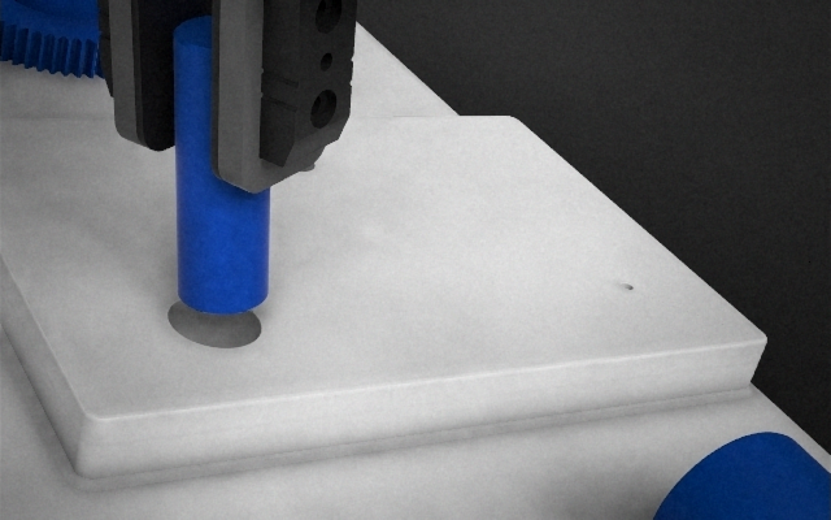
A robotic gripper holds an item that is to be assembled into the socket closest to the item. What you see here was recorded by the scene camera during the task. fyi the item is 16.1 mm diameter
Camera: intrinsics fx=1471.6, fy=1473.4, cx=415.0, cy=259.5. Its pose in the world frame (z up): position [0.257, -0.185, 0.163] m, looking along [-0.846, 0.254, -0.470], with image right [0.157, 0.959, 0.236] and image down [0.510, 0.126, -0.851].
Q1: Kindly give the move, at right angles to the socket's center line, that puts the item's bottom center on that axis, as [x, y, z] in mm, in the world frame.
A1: [-0.5, -0.3, 0.0]
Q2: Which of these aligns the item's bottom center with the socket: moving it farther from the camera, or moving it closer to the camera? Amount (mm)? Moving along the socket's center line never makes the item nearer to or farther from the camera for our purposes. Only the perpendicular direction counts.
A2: Farther, 0.4 mm
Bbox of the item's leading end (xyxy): [177, 269, 268, 316]
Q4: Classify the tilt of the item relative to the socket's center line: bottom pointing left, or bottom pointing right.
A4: Right
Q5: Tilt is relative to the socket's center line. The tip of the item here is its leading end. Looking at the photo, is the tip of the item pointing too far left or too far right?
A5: It's pointing too far right.
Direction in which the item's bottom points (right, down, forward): [-0.07, 0.87, 0.50]
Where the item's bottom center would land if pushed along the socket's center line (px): [217, 322]
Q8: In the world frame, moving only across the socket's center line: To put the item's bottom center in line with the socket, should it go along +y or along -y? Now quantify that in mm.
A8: -y, 0.3 mm
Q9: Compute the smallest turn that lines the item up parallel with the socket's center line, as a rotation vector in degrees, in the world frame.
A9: [-10, 1, 0]
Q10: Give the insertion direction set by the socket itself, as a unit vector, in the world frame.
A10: [0.00, 0.00, -1.00]
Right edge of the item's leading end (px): [268, 294]
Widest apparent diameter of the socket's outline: 94 px
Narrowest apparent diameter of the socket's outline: 49 px
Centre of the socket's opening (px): [215, 320]
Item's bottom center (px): [223, 292]
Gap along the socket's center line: 6.4 mm
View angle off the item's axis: 58.7 degrees
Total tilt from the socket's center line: 9.9 degrees
